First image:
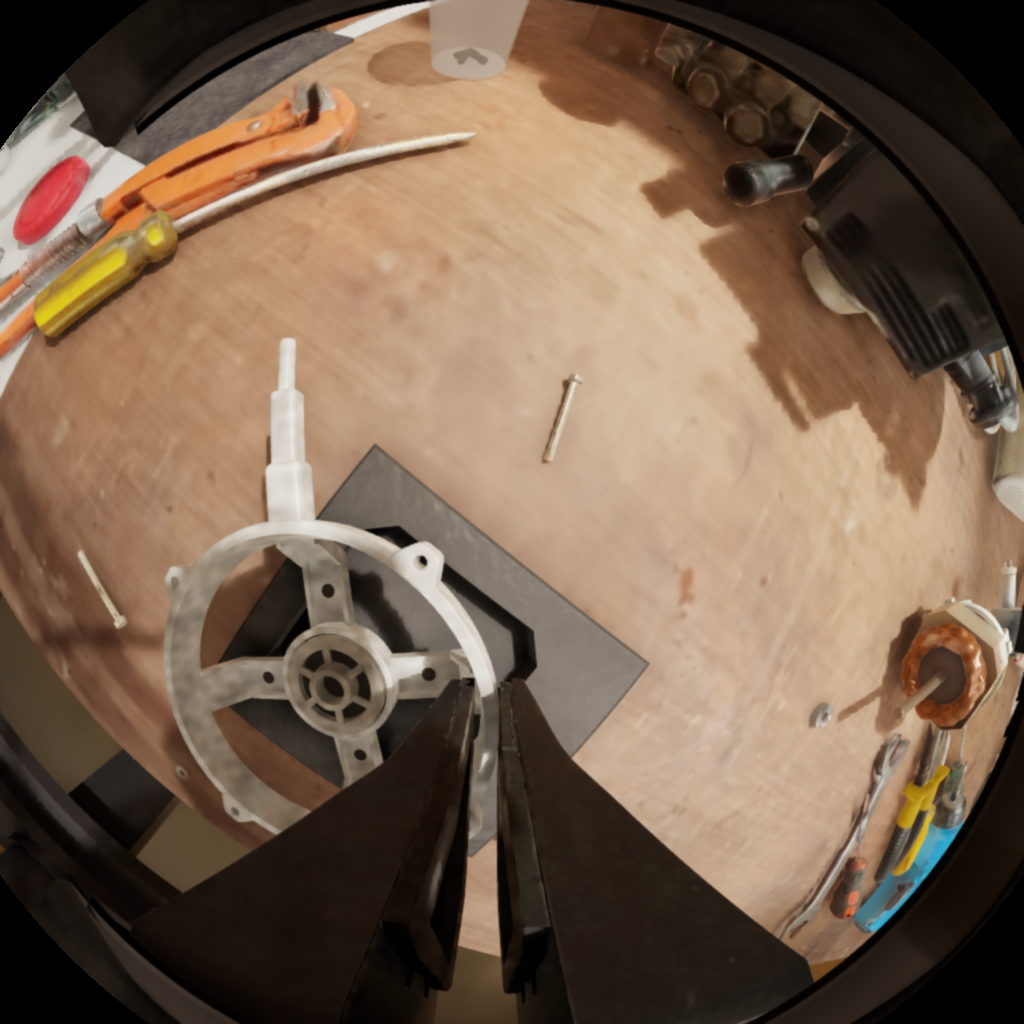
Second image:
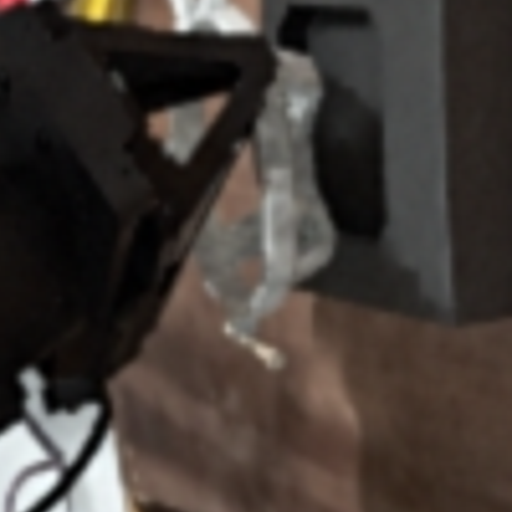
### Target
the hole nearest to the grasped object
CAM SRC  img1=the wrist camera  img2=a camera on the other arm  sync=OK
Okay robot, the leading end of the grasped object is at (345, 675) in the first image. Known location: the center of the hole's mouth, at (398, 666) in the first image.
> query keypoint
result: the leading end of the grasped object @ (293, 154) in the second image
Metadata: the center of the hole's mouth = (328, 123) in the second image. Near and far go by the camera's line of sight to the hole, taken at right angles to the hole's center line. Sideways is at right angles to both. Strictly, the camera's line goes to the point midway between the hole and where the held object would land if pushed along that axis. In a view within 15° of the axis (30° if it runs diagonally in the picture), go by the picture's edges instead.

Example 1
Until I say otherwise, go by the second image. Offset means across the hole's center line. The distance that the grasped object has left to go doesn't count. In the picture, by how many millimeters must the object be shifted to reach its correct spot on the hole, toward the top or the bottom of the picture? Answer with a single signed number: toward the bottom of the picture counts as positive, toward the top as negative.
-8.3 mm

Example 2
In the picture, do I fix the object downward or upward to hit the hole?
Fix it upward in the picture.

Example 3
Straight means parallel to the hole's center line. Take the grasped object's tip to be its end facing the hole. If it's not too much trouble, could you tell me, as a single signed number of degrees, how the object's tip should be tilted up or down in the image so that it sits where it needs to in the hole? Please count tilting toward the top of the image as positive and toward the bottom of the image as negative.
-3°

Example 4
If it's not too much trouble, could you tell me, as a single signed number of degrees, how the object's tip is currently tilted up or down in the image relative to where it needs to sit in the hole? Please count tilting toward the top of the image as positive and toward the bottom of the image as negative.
+3°

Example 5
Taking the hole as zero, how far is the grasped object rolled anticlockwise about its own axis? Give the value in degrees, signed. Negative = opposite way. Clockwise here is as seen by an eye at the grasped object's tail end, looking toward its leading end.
0

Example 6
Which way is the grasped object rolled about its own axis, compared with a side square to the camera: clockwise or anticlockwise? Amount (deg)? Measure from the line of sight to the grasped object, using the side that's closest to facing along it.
Clockwise, 7°

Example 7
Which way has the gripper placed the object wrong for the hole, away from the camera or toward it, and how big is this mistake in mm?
Away from the camera, 12.3 mm.

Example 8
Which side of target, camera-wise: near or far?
Far.

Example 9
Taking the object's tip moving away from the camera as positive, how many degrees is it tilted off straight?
-8°

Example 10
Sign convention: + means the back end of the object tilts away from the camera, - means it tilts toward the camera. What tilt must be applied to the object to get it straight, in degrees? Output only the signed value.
-8
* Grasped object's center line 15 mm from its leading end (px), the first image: (326, 693)
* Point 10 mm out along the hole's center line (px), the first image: (395, 678)
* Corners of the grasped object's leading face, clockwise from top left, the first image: (324, 531), (488, 666), (374, 793), (231, 673)
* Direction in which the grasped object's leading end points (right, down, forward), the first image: [-0.02, 0.03, 1.00]
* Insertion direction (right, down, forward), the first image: [-0.17, 0.00, 0.99]
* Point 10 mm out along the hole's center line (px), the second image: (303, 124)
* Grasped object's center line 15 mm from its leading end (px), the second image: (253, 159)
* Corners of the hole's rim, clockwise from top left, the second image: (276, 2), (382, 8), (389, 251), (283, 229)
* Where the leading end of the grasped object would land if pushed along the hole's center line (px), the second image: (312, 153)
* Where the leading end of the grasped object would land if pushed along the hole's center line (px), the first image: (350, 666)

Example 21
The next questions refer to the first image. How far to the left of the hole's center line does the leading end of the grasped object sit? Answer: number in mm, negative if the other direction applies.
+13.5
